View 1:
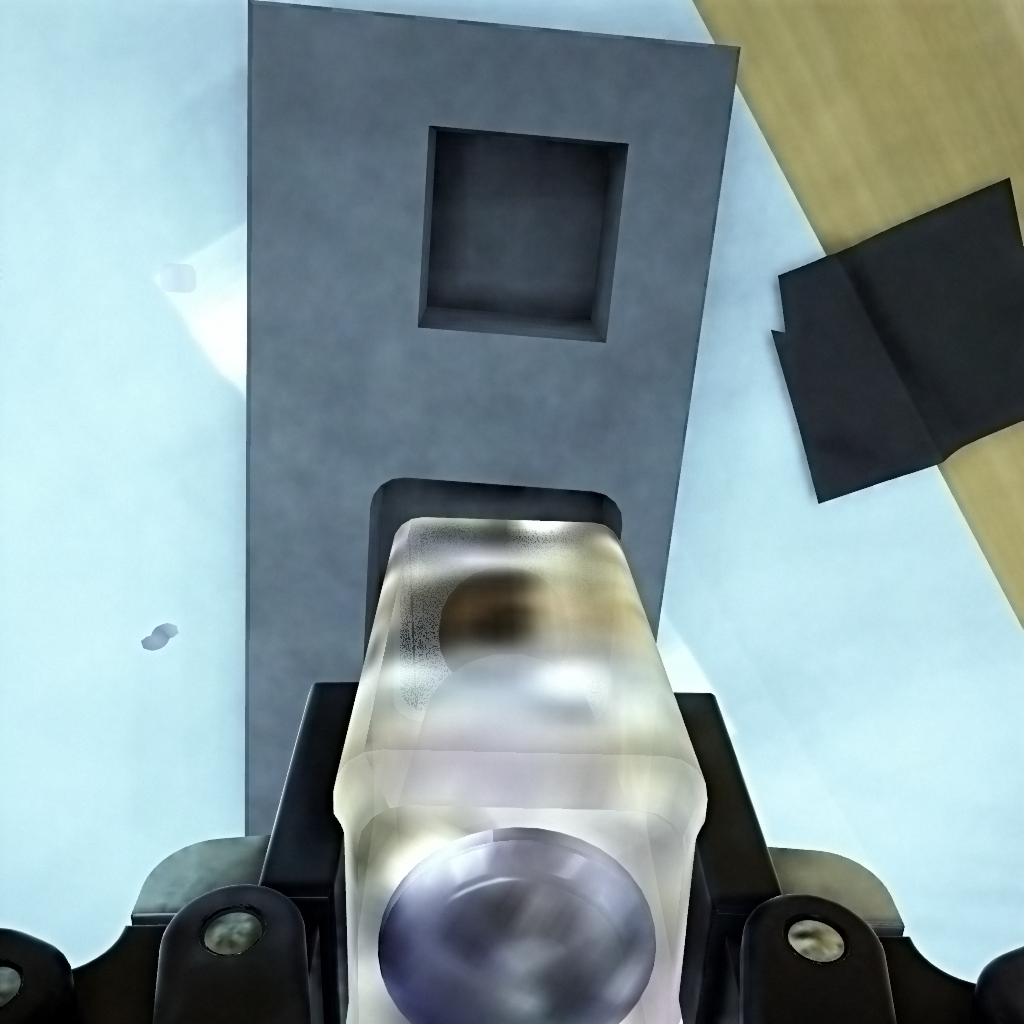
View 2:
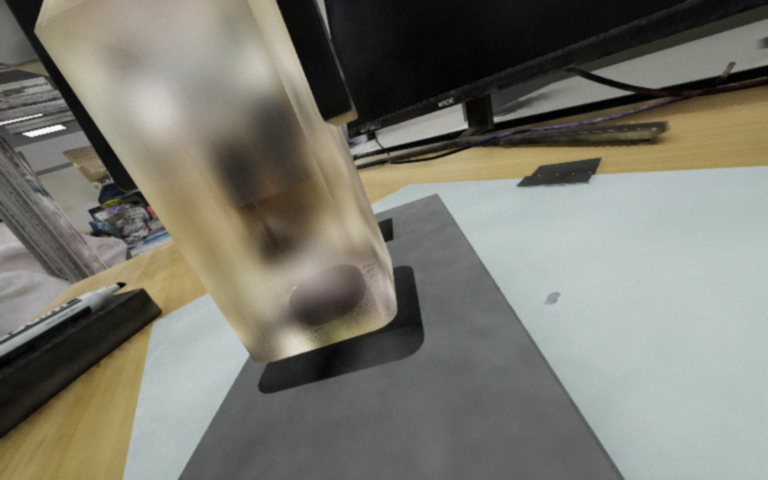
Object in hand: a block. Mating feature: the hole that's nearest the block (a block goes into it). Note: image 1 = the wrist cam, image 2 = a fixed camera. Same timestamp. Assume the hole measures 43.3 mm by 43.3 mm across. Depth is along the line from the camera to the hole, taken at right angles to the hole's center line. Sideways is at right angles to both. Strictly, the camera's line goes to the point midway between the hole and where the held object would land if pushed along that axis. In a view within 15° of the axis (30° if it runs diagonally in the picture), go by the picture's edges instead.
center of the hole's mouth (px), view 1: (489, 601)
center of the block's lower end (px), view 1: (503, 622)
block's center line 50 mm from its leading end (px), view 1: (510, 788)
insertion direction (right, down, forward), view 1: [-0.02, -0.32, 0.95]
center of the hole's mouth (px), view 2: (346, 317)
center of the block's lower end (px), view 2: (333, 303)
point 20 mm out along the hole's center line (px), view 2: (319, 258)
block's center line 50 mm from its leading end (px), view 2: (249, 132)
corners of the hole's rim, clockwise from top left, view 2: (299, 296), (411, 262), (427, 352), (250, 398)
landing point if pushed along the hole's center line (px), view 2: (339, 316)
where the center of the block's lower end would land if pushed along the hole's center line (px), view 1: (503, 611)
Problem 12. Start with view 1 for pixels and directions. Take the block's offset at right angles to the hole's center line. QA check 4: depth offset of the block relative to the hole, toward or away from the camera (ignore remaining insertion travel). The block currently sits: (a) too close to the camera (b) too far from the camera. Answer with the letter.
b
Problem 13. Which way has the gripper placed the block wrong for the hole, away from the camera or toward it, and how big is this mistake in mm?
Away from the camera, 1.8 mm.
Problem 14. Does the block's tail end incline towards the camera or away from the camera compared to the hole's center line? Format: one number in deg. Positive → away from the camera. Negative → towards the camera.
0
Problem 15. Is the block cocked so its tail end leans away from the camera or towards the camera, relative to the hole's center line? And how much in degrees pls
0°
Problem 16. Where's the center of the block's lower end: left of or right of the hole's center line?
right
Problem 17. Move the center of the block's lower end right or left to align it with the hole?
left
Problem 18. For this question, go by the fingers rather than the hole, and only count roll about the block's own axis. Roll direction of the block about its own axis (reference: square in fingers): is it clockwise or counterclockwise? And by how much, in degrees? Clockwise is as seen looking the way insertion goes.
clockwise, 1°
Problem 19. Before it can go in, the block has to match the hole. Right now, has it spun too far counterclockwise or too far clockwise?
counterclockwise
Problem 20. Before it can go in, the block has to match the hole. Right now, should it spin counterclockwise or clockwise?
clockwise
